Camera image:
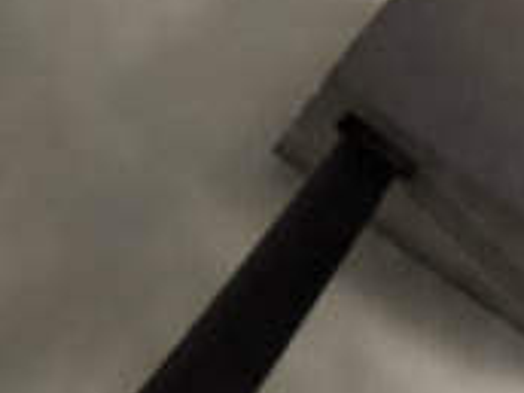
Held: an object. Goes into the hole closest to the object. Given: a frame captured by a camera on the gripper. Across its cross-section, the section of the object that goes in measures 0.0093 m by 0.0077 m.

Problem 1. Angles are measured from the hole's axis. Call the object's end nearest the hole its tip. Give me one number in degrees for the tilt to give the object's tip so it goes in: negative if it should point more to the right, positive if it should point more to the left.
-2°
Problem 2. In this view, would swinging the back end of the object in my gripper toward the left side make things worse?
No
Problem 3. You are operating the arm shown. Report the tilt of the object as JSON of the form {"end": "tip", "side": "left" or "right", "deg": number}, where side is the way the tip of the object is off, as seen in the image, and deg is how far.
{"end": "tip", "side": "left", "deg": 2}
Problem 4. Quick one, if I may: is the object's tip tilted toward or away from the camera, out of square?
Away
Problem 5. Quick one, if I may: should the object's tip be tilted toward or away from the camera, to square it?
Toward
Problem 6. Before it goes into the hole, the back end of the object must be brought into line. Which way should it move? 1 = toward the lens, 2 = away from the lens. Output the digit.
2
